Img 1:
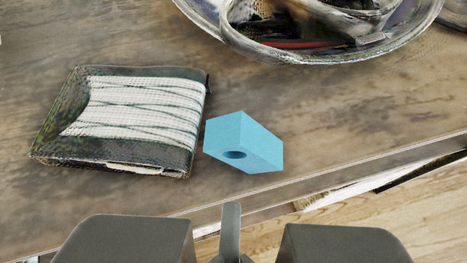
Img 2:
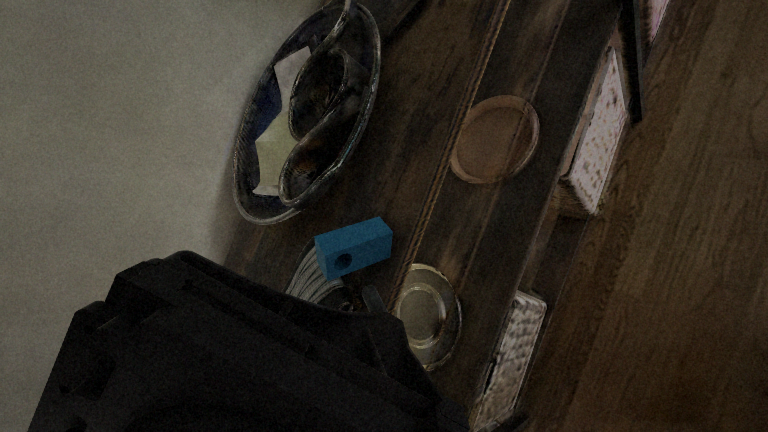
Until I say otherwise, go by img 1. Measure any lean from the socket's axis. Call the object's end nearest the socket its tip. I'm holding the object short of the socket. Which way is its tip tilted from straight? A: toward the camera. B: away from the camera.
B
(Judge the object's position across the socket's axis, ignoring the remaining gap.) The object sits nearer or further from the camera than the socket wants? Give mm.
Further, 6.7 mm.
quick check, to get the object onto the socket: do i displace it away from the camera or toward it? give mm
toward the camera, 6.7 mm
